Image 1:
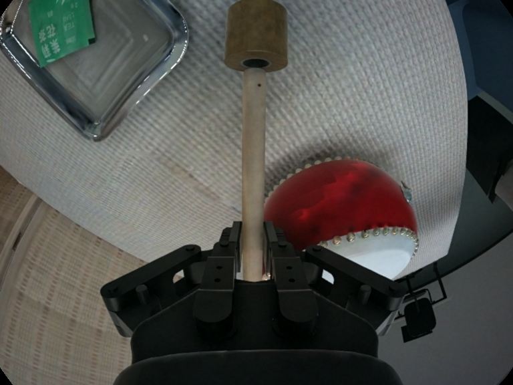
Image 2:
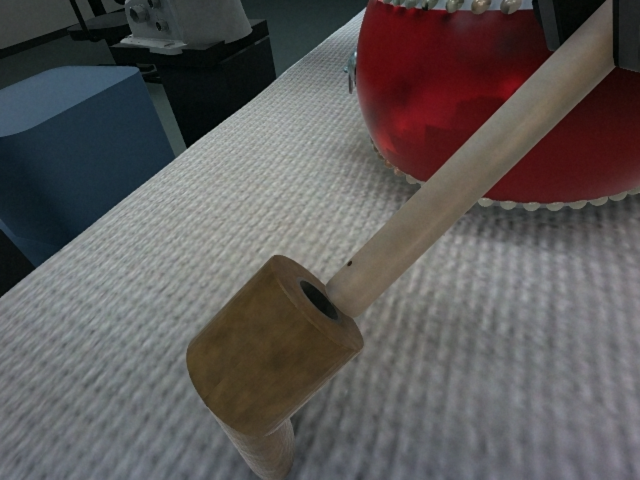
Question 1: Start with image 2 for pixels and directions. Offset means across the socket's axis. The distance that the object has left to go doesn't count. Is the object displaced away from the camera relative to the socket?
Yes

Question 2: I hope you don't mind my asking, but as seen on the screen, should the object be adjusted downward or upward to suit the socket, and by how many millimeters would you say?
Upward, 5.4 mm

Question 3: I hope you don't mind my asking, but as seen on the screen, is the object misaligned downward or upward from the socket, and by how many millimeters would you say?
Downward, 5.4 mm
